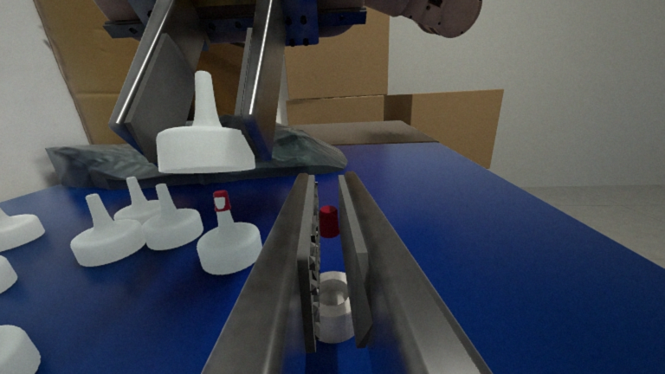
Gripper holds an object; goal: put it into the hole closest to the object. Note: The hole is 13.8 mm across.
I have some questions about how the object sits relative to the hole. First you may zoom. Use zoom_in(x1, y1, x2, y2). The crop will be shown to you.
zoom_in(250, 130, 430, 310)
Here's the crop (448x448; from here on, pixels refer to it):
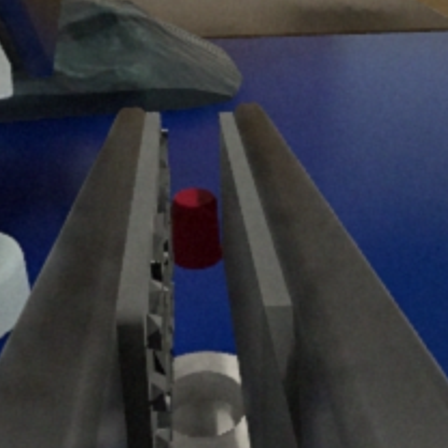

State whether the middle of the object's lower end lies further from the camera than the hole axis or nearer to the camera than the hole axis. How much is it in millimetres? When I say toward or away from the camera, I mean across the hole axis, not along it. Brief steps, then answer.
Leading end at (196, 254), hole at (203, 402)
Gap along the axis ≈ 22.8 mm
Pushed straight in, it lands at (204, 373)
Its miss has a component of 28.8 px further from the camera
Scale that way ≈ 4.48 px/mm
Offset = 28.8 / 4.48 = 6.4 mm
Final answer: 6.4 mm further

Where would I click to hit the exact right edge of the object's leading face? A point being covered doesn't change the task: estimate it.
(223, 253)

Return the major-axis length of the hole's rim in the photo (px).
88

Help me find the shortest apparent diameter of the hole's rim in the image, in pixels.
66

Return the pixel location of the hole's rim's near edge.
(205, 437)

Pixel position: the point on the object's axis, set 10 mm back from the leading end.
(194, 196)

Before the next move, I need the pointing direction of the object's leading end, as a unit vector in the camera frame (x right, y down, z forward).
[0.03, 0.93, 0.37]

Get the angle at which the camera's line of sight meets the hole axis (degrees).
46

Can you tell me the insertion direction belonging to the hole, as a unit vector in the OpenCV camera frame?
[0.05, 0.94, 0.35]

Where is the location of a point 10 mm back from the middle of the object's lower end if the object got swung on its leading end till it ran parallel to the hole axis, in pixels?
(192, 196)
